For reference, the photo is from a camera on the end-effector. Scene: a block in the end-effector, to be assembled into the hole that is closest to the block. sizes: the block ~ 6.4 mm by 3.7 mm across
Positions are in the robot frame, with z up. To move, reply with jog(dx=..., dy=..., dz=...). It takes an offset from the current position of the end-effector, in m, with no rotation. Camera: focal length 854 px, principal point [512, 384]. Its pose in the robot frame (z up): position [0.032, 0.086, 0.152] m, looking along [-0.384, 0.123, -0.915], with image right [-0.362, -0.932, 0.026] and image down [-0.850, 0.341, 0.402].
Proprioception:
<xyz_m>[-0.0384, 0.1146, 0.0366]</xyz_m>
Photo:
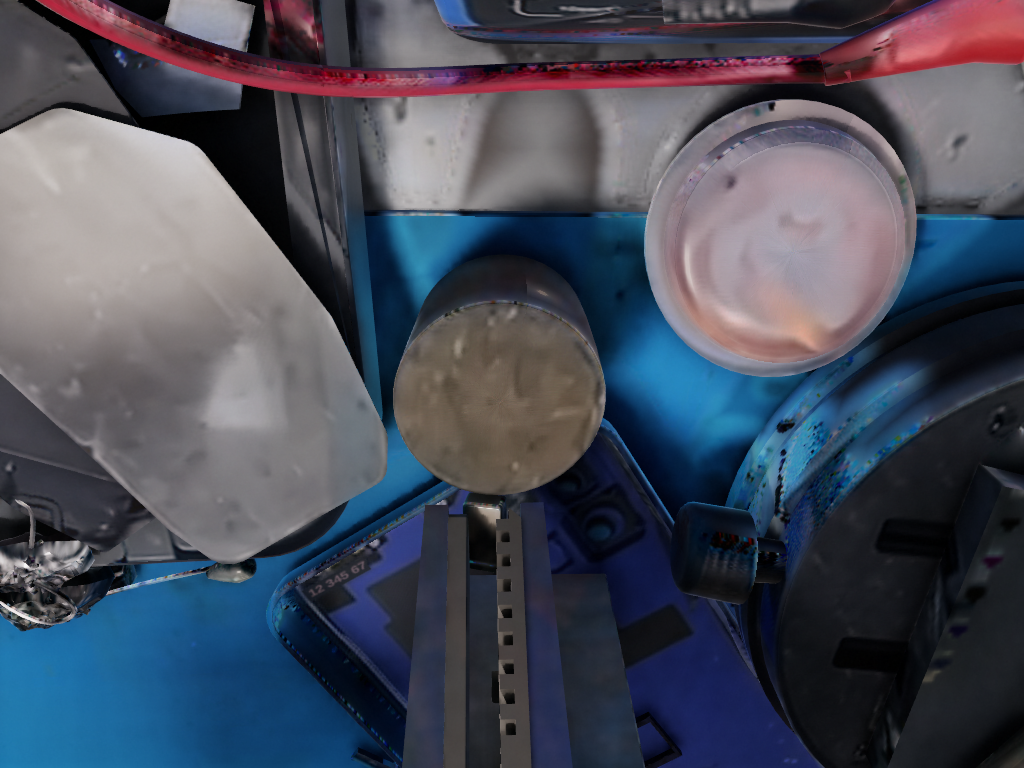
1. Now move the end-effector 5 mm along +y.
jog(dx=0.0000, dy=0.0050, dz=0.0000)
